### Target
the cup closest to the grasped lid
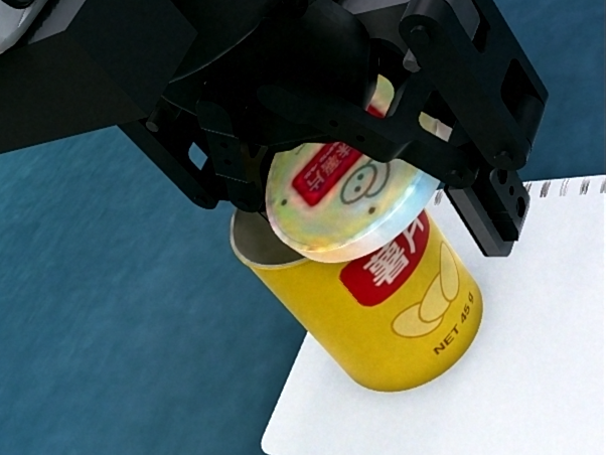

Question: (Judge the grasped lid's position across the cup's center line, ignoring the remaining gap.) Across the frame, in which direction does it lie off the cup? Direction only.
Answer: right

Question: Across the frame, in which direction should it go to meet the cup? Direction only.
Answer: left

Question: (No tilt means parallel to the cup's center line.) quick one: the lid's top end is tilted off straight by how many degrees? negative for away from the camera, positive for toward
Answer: +5°

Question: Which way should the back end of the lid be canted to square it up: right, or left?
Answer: It should be canted right.

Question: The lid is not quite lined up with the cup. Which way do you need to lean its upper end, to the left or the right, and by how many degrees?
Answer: To the right, 12°

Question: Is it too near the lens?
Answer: Yes

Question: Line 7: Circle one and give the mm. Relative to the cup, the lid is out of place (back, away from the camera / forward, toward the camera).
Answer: Forward, toward the camera, 22.4 mm

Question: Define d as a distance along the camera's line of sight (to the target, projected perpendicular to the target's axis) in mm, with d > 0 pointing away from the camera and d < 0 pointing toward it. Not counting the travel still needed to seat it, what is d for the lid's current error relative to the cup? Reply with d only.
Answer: -22.4
